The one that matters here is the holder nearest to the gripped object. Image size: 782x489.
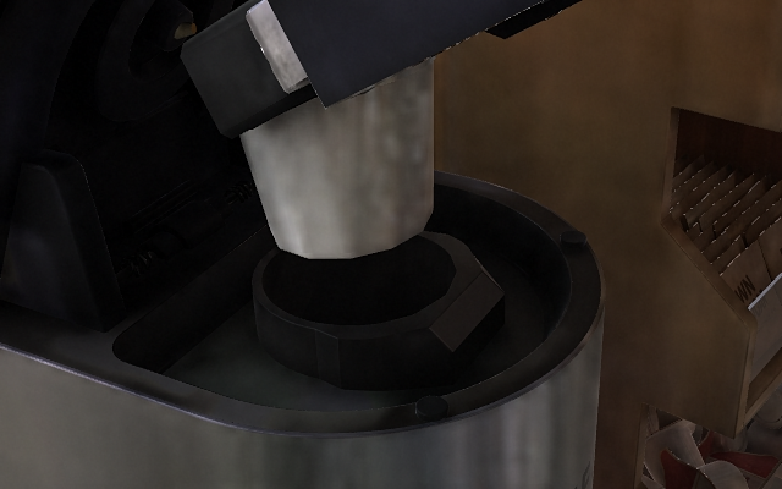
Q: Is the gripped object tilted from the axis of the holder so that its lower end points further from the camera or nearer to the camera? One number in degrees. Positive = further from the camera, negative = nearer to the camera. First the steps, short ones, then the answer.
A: If it were straight, the gripped object would be seen about 61° from end-on
It's seen about 65° from end-on
Its rear end leans 65 - 61 = 4° further from the camera, so its lower end points nearer to the camera
=> -4
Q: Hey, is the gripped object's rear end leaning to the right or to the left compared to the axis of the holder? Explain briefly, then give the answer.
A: Lower end at [352, 224]
20 mm back along its center line: [339, 144]
If it were straight, that would be at [347, 146]
The difference has a component of 8.0 px to the left
At about 4.48 px/mm, that's 8.0 / 4.48 = 1.8 mm
Its rear end leans asin(1.8 / 20) = 5° that way, so its lower end points to the right
=> left
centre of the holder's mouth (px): [359, 273]
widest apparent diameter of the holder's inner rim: 192 px
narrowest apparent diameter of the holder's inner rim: 100 px
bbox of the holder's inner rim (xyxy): [262, 227, 453, 327]
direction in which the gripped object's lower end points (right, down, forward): [0.13, 0.89, 0.44]
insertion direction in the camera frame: [0.03, 0.87, 0.50]
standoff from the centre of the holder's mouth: 13.3 mm
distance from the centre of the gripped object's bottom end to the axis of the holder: 0.9 mm
